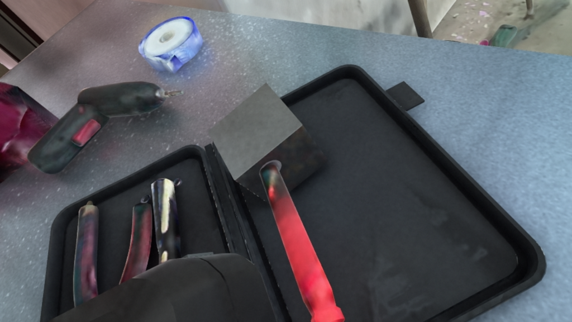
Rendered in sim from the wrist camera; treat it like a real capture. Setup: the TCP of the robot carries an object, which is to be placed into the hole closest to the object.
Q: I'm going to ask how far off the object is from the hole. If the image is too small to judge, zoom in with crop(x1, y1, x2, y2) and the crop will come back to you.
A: crop(150, 120, 300, 270)
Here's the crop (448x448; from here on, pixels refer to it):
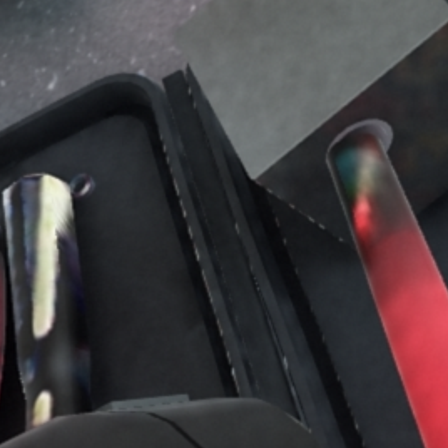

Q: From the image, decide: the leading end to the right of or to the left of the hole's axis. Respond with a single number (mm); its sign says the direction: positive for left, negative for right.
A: 1.7

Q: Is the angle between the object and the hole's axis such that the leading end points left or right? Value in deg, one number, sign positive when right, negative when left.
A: 9

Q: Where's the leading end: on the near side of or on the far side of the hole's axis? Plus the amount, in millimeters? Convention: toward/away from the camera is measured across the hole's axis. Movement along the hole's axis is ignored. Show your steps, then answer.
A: Leading end at (354, 152), hole at (359, 147)
Gap along the axis ≈ 13.5 mm
Pushed straight in, it lands at (329, 113)
Its miss has a component of 44.9 px to the near side
Scale that way ≈ 2.54 px/mm
Offset = 44.9 / 2.54 = 17.7 mm
So: 17.7 mm to the near side

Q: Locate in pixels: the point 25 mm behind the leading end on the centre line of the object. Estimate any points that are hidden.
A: (389, 241)

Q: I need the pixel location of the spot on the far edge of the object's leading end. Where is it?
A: (363, 167)

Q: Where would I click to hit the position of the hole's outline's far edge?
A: (369, 162)

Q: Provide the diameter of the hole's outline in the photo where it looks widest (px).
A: 62

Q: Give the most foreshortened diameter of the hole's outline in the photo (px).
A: 37

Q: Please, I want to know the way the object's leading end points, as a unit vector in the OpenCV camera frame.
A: [-0.33, -0.73, 0.60]

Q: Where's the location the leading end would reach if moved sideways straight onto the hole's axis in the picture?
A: (384, 184)
